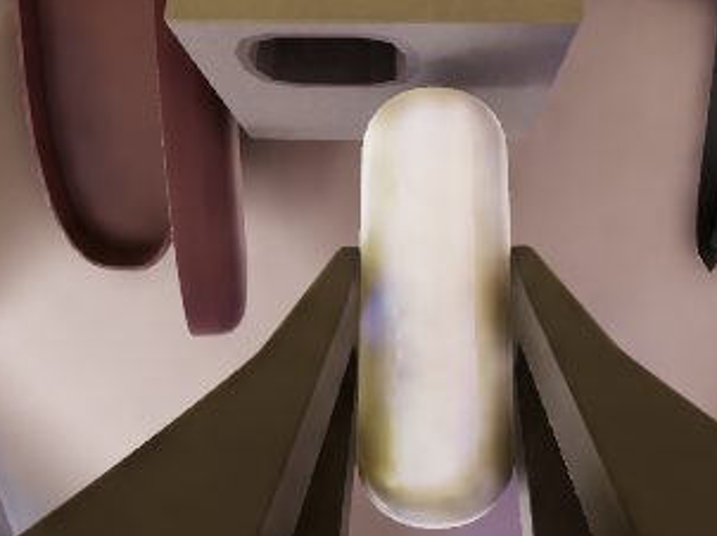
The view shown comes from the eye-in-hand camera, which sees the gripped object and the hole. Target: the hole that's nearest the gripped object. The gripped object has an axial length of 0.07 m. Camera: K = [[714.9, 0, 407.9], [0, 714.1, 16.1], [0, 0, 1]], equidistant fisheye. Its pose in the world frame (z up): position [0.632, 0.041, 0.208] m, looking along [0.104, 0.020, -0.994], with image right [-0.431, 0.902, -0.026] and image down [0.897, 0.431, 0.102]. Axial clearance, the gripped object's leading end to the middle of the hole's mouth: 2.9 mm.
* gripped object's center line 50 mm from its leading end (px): [436, 398]
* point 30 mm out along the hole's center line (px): [318, 247]
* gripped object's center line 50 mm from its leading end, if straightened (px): [433, 398]
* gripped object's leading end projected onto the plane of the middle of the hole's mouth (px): [433, 77]
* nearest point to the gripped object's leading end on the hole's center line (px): [326, 79]
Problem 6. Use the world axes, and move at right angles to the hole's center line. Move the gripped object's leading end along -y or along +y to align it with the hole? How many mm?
-y, 17.0 mm
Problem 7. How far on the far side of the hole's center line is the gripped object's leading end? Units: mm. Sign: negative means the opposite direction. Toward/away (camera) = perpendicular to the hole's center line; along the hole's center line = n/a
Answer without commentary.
5.4
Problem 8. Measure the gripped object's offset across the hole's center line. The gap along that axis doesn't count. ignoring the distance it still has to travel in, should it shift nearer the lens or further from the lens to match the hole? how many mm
nearer the lens, 5.4 mm
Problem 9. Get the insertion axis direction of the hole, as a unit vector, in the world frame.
[-0.76, -0.37, -0.53]
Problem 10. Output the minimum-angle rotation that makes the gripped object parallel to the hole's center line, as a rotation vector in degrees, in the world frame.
[-1, 2, 0]
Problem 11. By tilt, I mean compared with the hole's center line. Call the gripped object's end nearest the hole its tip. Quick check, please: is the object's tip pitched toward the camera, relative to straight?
No
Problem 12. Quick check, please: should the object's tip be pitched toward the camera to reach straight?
Yes
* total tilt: 2°
